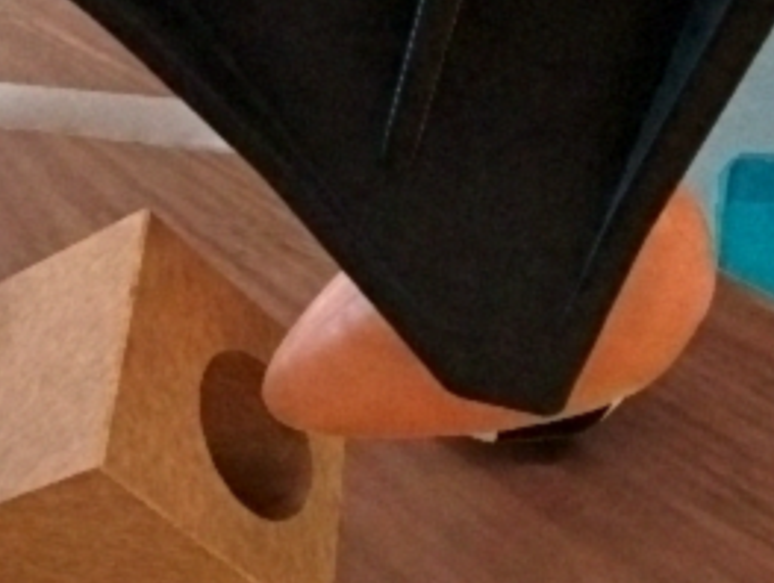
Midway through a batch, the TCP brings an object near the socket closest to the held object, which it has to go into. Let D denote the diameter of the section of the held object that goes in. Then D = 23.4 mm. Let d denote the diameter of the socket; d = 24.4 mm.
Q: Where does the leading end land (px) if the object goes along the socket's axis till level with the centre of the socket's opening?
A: (239,415)
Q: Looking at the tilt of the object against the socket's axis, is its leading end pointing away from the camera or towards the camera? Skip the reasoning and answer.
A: away
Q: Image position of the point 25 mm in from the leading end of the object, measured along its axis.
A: (430,332)
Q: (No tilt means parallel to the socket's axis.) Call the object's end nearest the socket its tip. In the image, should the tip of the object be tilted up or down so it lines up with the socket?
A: up
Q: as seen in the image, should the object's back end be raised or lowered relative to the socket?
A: it should be lowered.
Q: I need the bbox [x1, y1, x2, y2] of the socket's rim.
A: [199, 349, 312, 521]
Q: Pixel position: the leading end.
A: (272,403)
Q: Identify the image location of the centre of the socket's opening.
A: (257,434)
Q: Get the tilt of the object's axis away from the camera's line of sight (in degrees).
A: 56
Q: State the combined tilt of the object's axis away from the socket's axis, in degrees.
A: 4
